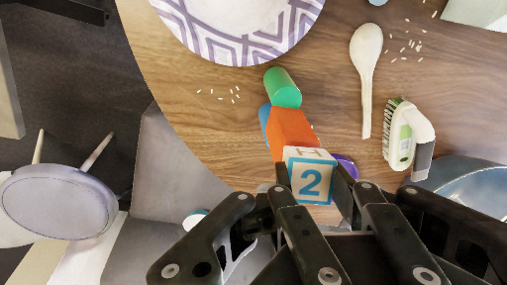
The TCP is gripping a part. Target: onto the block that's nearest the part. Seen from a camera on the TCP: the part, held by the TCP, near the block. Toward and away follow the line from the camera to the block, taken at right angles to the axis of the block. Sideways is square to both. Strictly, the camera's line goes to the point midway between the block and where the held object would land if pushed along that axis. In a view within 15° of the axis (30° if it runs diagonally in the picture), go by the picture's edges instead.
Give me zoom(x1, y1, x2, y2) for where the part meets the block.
zoom(260, 90, 370, 200)
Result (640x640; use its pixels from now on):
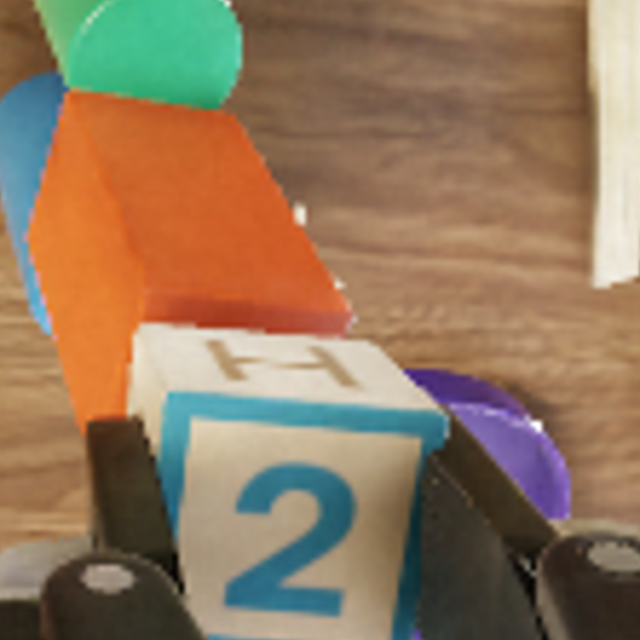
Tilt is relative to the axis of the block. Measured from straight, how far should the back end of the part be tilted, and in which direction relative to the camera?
22°, away from the camera
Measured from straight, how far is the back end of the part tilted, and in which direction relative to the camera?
22°, toward the camera
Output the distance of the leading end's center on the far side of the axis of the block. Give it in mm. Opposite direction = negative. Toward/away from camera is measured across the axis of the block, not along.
0.6
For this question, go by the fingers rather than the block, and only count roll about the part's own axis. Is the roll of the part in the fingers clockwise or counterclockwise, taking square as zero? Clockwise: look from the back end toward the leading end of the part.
Clockwise
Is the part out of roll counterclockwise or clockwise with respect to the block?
Counterclockwise
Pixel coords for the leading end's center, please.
(240, 444)
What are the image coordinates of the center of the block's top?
(219, 390)
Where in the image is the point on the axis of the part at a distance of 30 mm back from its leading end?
(289, 535)
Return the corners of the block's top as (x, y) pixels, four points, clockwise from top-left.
(146, 286), (360, 313), (283, 483), (85, 463)
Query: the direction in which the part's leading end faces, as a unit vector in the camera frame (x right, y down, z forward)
[0.02, -0.23, 0.97]
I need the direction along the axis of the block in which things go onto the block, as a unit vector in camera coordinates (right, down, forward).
[-0.11, -0.56, 0.82]
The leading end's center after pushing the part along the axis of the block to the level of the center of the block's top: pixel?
(219, 394)
